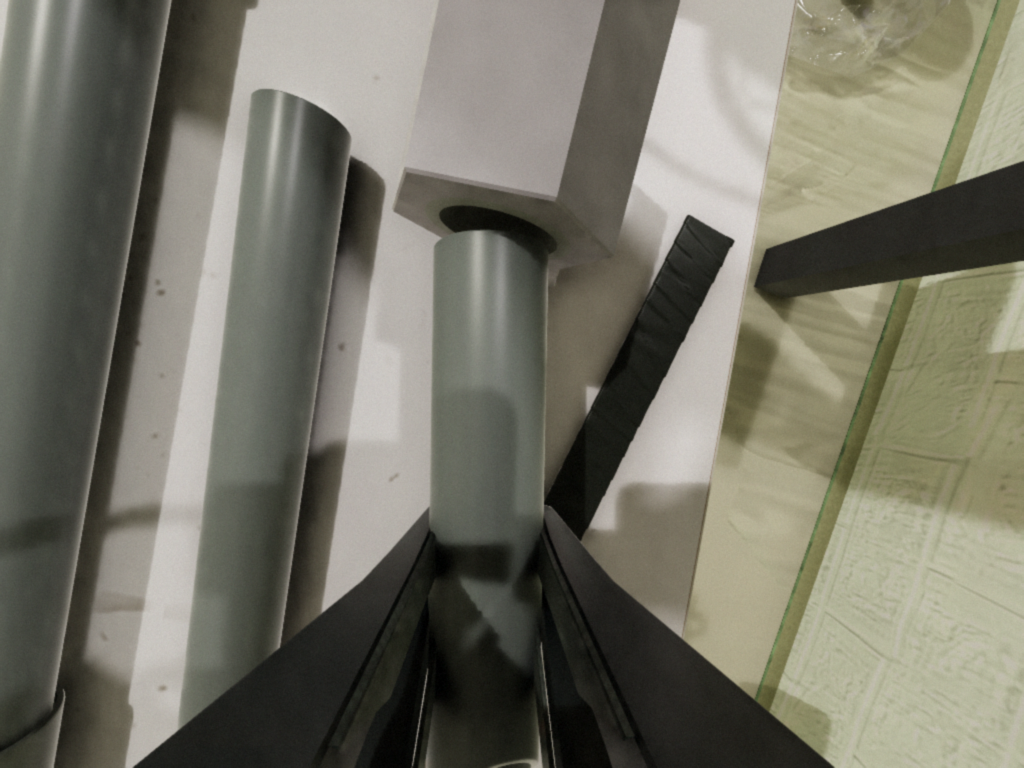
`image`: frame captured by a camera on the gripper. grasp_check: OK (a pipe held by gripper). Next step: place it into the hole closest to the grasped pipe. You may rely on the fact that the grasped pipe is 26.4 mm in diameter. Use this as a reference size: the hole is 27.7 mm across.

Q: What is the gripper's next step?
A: Tilt the pipe's rear end 12° left and 6° to the far side, pivoting on its leading end. Move the pipe 0.7 mm right. Then slide it straight in.
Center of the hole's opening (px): (498, 233)
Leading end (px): (491, 252)
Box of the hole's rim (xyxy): [439, 205, 557, 255]
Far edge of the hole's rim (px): (495, 249)
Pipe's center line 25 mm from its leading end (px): (489, 360)
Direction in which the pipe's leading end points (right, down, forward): [0.02, -1.00, -0.01]
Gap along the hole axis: 4.5 mm
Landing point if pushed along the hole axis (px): (495, 233)
